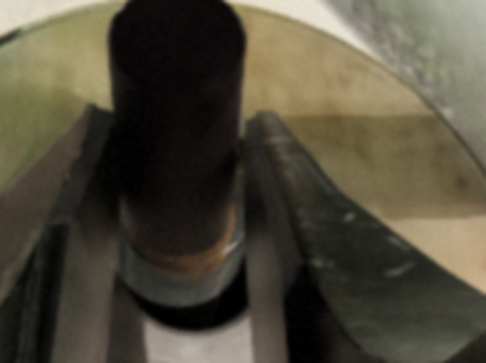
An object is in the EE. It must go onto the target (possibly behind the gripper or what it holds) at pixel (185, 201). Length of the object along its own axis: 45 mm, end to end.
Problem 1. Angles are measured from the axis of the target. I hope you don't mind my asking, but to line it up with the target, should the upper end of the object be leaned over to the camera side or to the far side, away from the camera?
Camera side

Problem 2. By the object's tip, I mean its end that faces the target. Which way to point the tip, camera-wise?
Away from the camera.

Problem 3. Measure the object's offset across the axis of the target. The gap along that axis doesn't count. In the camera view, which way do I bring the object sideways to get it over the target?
To the right

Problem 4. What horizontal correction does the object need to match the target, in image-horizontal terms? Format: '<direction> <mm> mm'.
right 1.1 mm

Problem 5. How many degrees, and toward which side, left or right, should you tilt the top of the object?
5.4 degrees, right

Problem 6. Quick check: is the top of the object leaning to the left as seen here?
Yes.

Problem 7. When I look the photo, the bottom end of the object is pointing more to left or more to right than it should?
right

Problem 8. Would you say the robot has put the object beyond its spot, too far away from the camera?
No
